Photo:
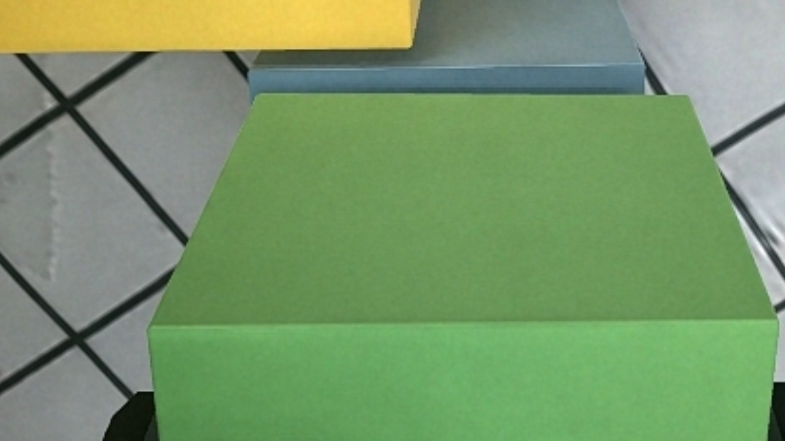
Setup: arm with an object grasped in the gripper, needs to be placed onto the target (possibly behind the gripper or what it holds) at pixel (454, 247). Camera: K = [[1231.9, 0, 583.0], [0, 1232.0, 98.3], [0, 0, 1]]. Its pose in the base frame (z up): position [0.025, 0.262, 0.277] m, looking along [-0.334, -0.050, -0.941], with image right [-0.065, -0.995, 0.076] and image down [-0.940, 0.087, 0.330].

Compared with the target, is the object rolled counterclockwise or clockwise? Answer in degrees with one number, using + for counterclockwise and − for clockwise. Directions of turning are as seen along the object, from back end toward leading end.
-1
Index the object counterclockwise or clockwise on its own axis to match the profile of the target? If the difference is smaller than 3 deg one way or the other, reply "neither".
neither
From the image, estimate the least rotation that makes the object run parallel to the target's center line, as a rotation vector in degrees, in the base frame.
[0, 3, 0]
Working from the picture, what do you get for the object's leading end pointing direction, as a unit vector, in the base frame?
[0.05, -0.01, -1.00]
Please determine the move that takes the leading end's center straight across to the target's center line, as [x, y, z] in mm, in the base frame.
[0.4, 3.8, 0.0]
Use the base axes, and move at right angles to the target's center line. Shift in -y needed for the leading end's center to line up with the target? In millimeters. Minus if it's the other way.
-3.8
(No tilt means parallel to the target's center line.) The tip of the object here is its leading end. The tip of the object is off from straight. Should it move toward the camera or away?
away
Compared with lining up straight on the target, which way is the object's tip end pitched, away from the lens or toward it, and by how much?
Toward the lens, 3°
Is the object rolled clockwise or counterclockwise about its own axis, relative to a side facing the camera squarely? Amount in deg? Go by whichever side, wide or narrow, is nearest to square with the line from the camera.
counterclockwise, 1 deg
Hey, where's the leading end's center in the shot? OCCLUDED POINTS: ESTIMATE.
(475, 276)
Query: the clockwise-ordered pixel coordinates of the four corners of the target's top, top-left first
(245, 69), (648, 62), (639, 405), (276, 419)
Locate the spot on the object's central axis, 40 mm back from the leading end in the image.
(472, 416)
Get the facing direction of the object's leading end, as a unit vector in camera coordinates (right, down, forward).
[-0.07, -0.38, 0.92]
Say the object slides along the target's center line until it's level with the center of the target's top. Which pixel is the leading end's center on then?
(475, 247)
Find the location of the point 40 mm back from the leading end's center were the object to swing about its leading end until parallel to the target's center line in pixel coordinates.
(473, 404)
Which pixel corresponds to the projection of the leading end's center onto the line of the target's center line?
(453, 276)
